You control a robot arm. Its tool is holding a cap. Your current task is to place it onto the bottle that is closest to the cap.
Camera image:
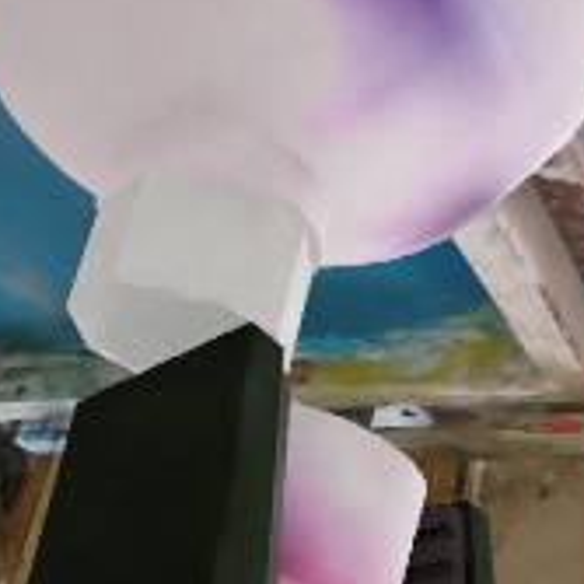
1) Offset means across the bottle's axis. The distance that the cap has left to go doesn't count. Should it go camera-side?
Yes.
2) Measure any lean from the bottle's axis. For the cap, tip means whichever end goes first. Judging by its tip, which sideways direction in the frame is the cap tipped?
Right
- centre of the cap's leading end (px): (301, 458)
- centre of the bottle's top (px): (177, 343)
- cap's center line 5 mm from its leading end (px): (288, 501)
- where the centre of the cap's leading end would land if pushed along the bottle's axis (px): (310, 422)
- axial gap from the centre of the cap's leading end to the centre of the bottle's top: 4.2 mm
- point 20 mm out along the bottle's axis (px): (122, 534)
